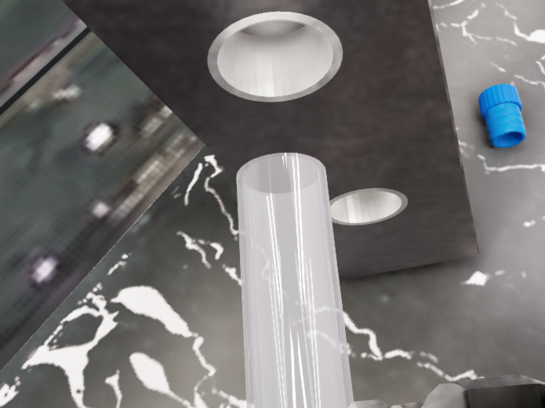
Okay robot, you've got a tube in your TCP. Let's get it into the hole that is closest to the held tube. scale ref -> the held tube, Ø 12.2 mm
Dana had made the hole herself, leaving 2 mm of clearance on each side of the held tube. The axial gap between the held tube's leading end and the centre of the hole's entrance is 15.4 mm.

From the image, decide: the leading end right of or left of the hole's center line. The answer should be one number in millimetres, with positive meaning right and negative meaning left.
-0.6

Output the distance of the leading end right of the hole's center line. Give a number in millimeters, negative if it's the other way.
-0.6

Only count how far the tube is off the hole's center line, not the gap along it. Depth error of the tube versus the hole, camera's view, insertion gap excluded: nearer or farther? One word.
farther

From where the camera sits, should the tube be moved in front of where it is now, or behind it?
in front

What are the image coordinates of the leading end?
(281, 175)

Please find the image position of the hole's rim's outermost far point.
(278, 96)

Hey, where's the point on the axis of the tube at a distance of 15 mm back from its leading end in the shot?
(290, 281)

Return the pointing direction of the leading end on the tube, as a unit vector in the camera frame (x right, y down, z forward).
[-0.07, -0.89, 0.45]

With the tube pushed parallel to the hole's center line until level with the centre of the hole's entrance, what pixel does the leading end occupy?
(273, 84)
